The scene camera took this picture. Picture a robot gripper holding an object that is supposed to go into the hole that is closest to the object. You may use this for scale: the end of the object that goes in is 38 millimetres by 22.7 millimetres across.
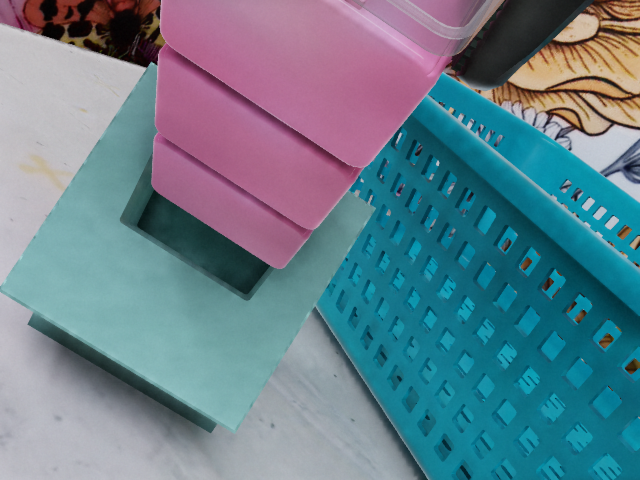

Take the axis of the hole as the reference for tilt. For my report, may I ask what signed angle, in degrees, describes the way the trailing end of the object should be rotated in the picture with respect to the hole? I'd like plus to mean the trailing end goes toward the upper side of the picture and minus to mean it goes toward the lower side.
-15°
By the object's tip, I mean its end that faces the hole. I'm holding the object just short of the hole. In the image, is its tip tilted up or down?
Down
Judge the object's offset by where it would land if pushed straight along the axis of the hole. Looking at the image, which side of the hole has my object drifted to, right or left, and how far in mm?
Right, 7 mm
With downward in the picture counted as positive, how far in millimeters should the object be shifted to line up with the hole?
+6 mm
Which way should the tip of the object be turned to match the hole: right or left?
Right
